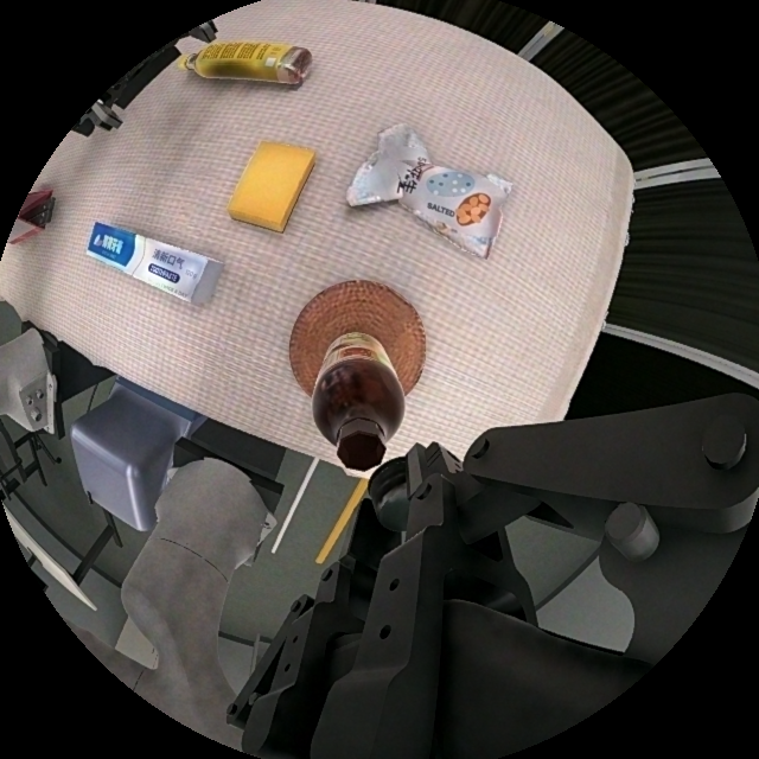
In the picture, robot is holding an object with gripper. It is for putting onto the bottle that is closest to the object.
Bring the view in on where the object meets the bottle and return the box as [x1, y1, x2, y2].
[290, 400, 480, 590]
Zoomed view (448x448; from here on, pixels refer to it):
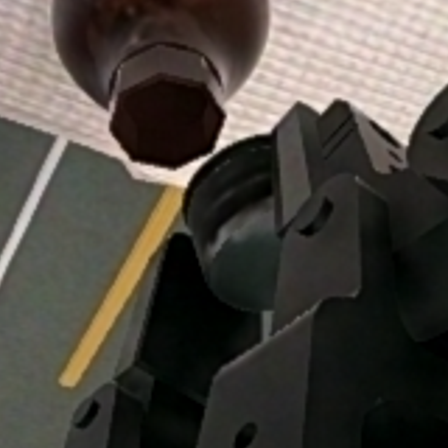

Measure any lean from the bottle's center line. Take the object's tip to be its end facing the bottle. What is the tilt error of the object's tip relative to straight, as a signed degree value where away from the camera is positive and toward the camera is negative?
-3.8°

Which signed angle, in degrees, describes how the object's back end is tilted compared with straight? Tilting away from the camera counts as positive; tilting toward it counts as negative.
+3.8°

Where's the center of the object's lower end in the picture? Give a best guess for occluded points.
(259, 195)

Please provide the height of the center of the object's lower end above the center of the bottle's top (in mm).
15.6 mm

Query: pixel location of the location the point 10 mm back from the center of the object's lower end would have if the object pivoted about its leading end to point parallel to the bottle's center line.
(268, 230)

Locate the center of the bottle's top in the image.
(167, 124)

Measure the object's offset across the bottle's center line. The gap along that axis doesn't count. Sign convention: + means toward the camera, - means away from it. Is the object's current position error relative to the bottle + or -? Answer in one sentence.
The error is -.

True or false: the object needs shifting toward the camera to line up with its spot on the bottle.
True

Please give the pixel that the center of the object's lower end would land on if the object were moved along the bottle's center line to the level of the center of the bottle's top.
(247, 148)

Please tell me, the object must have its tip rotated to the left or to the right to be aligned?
To the right.

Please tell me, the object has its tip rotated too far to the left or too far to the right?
Too far to the left.

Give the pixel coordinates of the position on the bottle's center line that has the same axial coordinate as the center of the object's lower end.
(171, 171)
